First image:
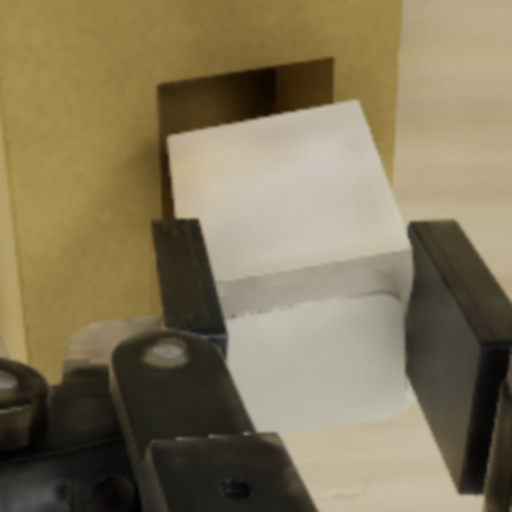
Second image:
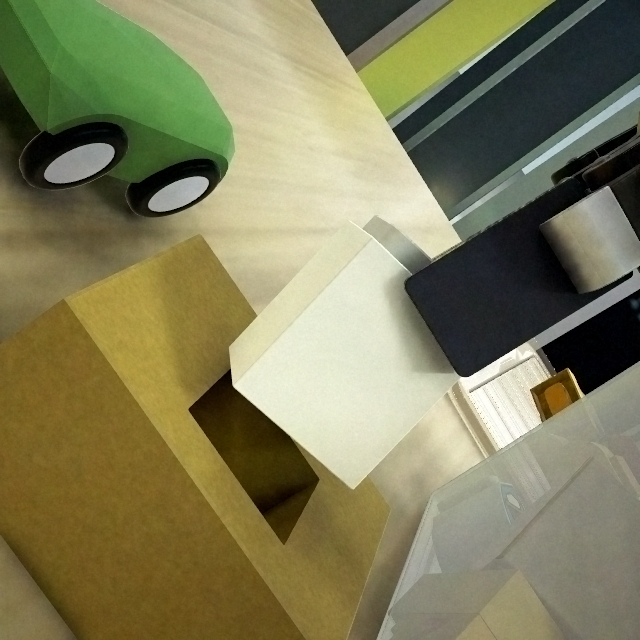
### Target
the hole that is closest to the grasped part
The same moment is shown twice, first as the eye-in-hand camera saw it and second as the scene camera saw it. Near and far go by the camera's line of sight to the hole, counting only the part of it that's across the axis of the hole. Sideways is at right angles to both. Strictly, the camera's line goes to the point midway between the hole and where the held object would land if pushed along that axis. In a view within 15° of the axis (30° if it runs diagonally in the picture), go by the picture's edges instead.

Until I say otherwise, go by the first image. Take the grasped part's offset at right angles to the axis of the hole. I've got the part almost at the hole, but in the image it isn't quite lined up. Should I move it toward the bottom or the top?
top
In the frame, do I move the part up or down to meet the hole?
up
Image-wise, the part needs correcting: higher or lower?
Higher
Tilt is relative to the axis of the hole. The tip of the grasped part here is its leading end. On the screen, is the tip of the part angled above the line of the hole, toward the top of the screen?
Yes
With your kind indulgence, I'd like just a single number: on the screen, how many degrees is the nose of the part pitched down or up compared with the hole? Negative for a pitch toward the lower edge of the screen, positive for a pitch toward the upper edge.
+20°
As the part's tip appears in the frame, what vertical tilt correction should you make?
Tip tilted down
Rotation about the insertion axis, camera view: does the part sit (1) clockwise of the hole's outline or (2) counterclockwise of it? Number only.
2
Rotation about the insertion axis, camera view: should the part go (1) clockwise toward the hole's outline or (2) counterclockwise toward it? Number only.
1
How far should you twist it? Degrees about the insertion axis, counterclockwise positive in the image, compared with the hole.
-11
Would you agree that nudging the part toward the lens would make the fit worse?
No
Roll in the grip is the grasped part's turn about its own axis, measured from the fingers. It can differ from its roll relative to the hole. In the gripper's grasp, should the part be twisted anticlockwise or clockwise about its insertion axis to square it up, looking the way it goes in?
Clockwise
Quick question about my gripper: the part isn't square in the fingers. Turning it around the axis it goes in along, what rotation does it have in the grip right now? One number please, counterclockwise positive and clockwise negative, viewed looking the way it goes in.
12°
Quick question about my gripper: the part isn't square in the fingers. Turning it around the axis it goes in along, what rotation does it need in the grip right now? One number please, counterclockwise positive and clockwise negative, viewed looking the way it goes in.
-12°
